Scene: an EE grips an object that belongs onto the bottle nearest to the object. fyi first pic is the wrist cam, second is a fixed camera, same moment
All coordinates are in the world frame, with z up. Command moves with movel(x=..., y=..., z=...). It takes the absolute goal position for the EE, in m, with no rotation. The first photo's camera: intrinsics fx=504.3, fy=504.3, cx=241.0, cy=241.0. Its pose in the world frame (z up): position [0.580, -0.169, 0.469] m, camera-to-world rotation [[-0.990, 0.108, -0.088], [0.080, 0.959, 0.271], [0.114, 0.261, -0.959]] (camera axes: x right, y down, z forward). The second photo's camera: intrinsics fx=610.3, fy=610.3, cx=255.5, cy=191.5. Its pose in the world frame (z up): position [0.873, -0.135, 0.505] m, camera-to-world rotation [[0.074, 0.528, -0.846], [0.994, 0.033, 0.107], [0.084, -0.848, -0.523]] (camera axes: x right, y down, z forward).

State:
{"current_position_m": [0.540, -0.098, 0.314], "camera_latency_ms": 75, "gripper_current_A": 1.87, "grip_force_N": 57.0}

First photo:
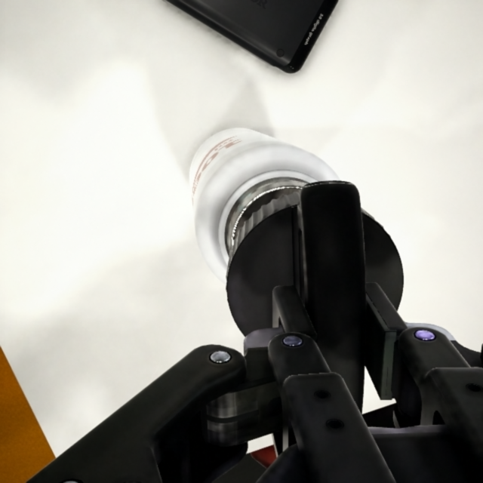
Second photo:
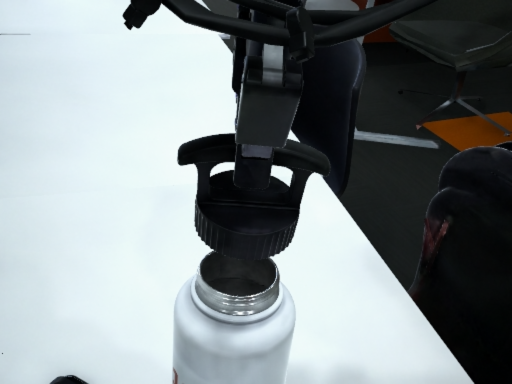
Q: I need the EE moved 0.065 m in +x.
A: movel(x=0.605, y=-0.098, z=0.314)
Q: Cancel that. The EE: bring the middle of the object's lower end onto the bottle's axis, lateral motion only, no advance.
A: movel(x=0.540, y=-0.099, z=0.314)
